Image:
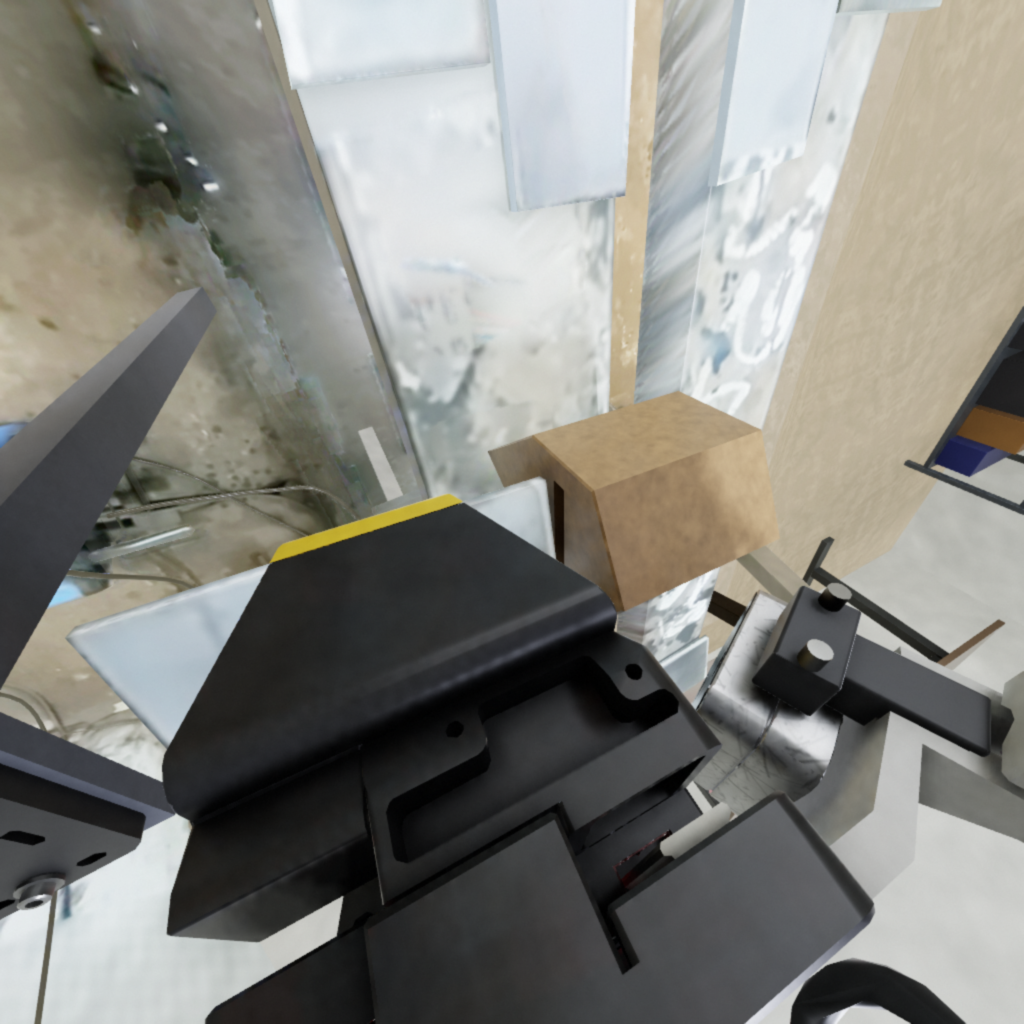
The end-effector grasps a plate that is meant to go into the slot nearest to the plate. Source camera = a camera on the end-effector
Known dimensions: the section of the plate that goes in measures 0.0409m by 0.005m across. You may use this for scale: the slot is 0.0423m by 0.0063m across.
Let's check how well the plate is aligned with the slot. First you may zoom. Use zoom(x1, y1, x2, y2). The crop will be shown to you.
zoom(60, 310, 680, 930)
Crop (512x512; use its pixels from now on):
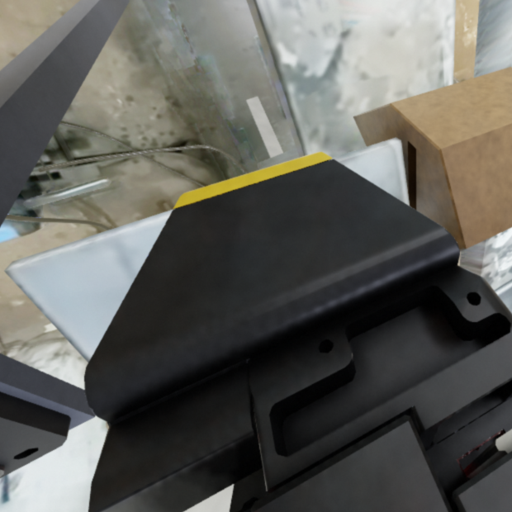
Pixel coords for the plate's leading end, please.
(405, 183)
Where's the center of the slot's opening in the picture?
(412, 187)
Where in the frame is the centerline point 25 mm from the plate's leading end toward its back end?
(349, 205)
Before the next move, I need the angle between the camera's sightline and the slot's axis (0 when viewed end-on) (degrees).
69
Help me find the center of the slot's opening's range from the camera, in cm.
13.7 cm
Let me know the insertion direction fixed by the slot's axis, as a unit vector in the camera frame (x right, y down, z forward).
[0.91, -0.32, 0.28]
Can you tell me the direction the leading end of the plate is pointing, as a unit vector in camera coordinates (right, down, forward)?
[0.91, -0.32, 0.28]
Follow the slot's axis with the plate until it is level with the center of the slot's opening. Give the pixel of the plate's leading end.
(408, 182)
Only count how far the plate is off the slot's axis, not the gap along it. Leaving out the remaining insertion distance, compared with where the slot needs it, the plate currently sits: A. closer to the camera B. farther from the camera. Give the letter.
B
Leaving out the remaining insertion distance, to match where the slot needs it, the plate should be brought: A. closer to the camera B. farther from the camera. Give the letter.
A
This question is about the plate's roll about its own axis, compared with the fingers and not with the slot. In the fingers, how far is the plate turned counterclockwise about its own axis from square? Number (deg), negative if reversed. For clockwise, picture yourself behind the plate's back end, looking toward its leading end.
17
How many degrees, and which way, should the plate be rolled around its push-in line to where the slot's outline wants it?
14° clockwise.
